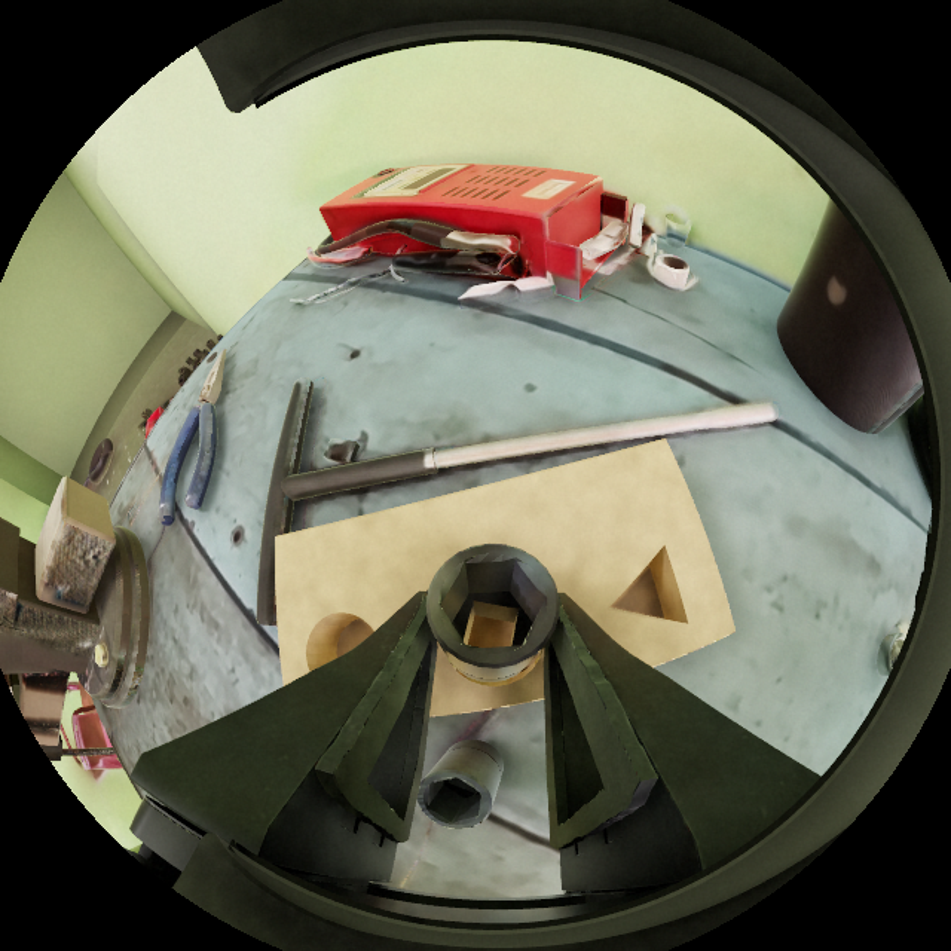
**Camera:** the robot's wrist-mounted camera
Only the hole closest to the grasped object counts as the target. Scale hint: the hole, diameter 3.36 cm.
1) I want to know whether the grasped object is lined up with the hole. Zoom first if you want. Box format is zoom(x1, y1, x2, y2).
zoom(430, 540, 600, 710)
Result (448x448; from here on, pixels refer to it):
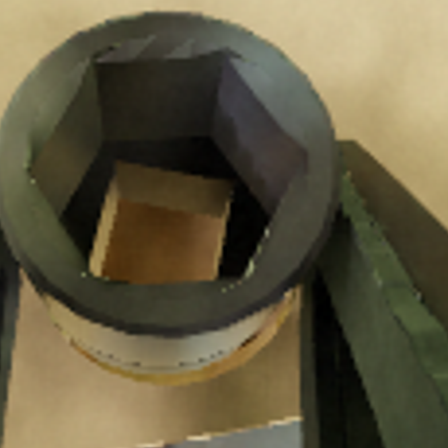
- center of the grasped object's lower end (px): (159, 258)
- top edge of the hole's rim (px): (165, 122)
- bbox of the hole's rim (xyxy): [34, 123, 303, 385]

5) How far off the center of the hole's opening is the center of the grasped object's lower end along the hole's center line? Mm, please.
Unclear from nearly end-on: about 0 to 9 mm. A look from the side would help.
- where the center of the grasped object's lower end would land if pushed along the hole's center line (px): (166, 257)
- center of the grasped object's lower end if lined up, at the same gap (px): (159, 255)

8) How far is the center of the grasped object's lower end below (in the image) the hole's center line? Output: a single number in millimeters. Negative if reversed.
0

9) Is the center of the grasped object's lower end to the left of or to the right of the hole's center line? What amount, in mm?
0 mm

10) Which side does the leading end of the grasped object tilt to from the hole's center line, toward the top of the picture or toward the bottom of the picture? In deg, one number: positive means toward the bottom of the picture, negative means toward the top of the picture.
13

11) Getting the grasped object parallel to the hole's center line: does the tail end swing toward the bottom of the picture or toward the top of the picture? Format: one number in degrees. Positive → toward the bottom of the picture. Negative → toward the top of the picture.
13
